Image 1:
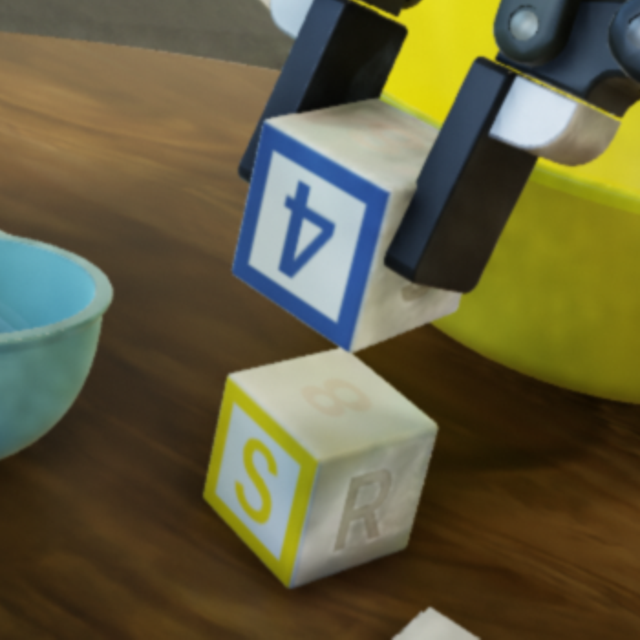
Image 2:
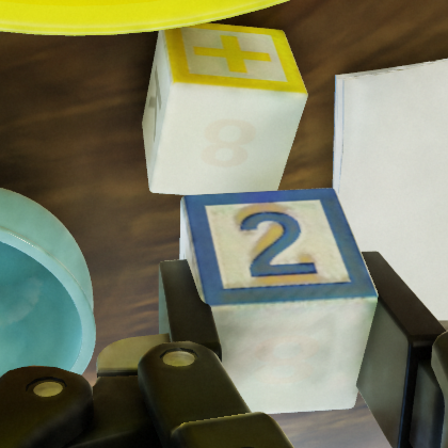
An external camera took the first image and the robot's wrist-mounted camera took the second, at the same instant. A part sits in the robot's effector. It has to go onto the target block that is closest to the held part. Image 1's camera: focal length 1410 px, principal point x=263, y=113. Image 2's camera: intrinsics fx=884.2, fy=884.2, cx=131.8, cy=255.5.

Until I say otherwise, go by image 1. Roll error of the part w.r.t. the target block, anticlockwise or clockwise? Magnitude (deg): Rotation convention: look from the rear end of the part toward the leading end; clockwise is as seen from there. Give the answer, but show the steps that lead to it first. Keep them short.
Across its leading end, its midline runs from x=285, y=256 to x=407, y=334
Matched to the target block, that would run from x=294, y=254 to x=397, y=337
So it's rolled about 9° anticlockwise
=> 9° anticlockwise
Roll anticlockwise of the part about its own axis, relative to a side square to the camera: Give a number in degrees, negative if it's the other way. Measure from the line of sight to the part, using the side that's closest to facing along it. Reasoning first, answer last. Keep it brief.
Across its leading end, its midline runs from x=285, y=256 to x=407, y=334
Square to the camera, that would run from x=262, y=274 to x=426, y=314
So it's rolled about 36° clockwise
=> -36
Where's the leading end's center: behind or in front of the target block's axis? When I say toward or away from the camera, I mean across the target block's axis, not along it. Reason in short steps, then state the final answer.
Image 1: leading end at x=344, y=294, target block at x=332, y=398
Image 2: leading end at x=252, y=247, target block at x=226, y=146
Let g be the gap along the axis, d the offset away from image 1's camera, and s the offset to the right in image 1
s ≈ -2.2 mm
In image 1 it looks 18.2 mm out along the axis: 0.85 g + 0.53 d = 18.2
In image 2 it looks 21.0 mm out along the axis: 0.6 g - 0.74 d - 0.3 s = 21.0
Solving: g = 25.6 mm, d = -6.7 mm
=> In front
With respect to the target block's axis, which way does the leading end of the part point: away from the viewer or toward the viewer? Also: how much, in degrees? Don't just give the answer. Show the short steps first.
If it were straight, the part would be seen about 62° from end-on
It's seen about 62° from end-on
Its rear end leans 62 - 62 = 0°
=> 0°
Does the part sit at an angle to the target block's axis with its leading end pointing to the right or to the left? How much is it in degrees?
1° left
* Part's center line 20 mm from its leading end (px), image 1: x=367, y=194
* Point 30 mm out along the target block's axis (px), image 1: x=364, y=258
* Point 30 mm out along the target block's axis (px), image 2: x=248, y=237
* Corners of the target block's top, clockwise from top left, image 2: x=170, y=81, x=310, y=93, x=275, y=203, x=148, y=194
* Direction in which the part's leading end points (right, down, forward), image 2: [-0.07, -0.67, 0.74]
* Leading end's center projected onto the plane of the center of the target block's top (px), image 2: x=234, y=170
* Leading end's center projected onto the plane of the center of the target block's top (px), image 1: x=317, y=414
